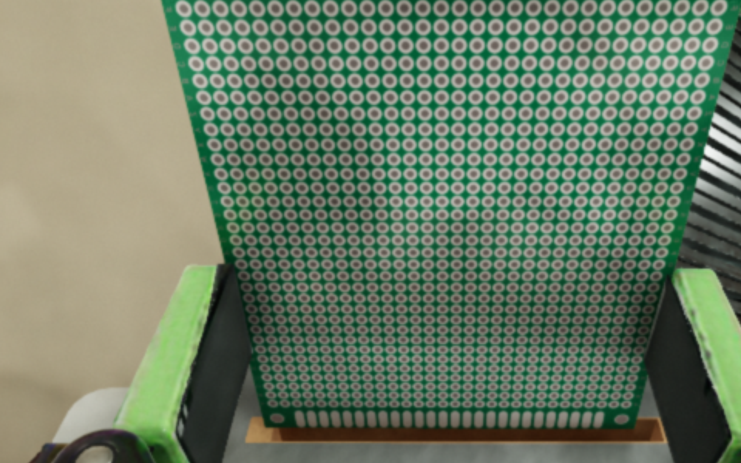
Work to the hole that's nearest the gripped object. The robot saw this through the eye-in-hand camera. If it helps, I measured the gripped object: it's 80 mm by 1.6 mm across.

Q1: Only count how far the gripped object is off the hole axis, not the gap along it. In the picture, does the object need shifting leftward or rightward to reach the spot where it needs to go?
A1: It needs shifting rightward.
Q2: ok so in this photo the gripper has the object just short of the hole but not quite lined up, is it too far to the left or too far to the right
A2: too far to the left
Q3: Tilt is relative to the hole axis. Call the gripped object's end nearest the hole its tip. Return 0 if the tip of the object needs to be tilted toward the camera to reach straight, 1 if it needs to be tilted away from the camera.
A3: 1
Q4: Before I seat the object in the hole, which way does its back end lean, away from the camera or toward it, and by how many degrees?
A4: Away from the camera, by 3.9 degrees.
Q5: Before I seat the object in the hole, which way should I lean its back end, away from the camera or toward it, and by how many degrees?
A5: Toward the camera, by 3.9 degrees.
